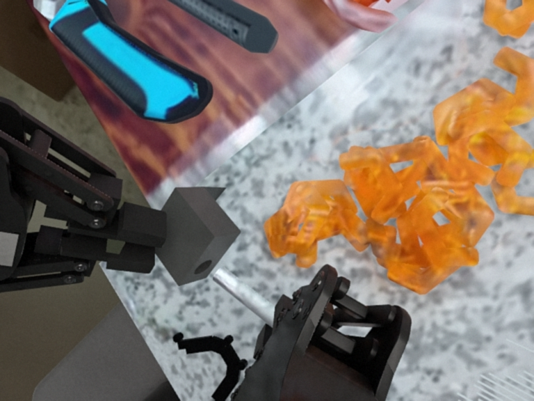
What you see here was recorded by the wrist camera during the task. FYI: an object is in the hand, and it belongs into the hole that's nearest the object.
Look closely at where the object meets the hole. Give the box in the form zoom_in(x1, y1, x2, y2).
zoom_in(150, 190, 290, 330)
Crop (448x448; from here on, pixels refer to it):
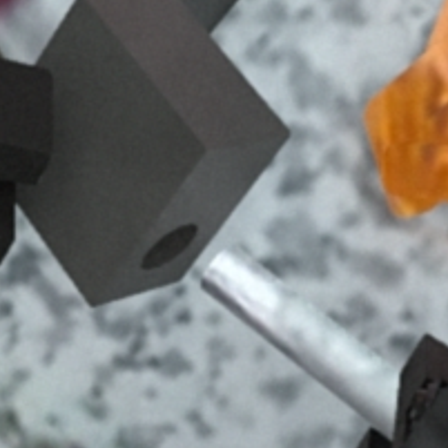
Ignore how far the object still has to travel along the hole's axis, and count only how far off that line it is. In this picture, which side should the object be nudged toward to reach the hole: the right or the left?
It should be nudged toward the left.
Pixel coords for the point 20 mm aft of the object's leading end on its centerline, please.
[325, 350]
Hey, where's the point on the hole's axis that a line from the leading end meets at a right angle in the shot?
[207, 296]
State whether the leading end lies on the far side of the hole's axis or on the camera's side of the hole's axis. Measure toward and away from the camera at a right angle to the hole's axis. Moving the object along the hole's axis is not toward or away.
Camera's side
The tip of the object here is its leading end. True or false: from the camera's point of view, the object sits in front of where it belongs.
True
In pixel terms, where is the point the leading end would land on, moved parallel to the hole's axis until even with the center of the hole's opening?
[180, 217]
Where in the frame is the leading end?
[218, 267]
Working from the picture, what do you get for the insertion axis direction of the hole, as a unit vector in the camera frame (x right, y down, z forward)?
[-0.62, -0.68, 0.38]
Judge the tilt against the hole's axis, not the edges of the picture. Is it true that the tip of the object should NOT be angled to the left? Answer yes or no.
yes
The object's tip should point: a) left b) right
b
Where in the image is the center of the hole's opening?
[169, 246]
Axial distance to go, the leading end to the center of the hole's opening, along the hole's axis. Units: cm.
0.98 cm
